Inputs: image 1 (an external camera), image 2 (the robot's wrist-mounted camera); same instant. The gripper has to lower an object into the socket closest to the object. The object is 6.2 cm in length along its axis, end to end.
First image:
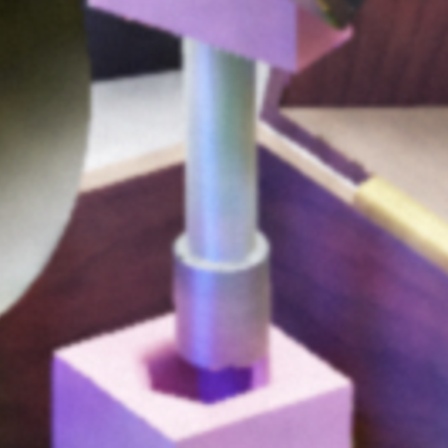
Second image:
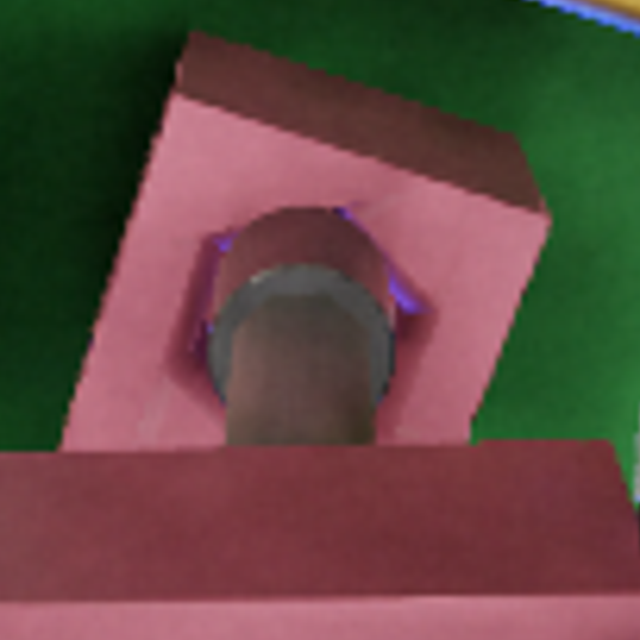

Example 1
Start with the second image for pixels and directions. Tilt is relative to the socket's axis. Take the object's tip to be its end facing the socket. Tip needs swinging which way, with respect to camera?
Away from the camera.
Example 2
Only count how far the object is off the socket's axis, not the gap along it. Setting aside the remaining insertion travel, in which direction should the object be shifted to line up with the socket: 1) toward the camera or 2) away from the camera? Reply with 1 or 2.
2
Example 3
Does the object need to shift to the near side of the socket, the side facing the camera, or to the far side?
far
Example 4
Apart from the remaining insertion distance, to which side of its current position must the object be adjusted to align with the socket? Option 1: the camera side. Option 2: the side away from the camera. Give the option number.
2
